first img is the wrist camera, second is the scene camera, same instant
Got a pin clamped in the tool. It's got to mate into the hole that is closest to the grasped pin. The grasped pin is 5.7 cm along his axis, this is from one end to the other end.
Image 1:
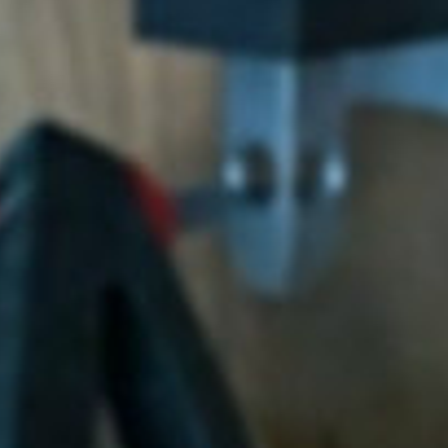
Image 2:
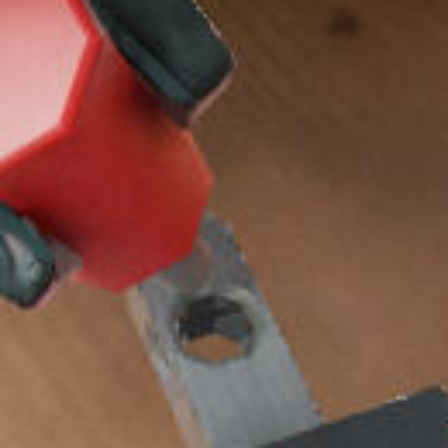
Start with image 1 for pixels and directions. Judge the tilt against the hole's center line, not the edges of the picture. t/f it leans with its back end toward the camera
true
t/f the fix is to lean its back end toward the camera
false
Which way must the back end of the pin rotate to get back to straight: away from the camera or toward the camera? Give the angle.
Away from the camera, 20°
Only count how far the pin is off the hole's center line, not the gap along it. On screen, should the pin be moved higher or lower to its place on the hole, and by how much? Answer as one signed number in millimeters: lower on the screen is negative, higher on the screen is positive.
+3 mm
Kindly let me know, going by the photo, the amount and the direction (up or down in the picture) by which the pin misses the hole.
Down, 3 mm
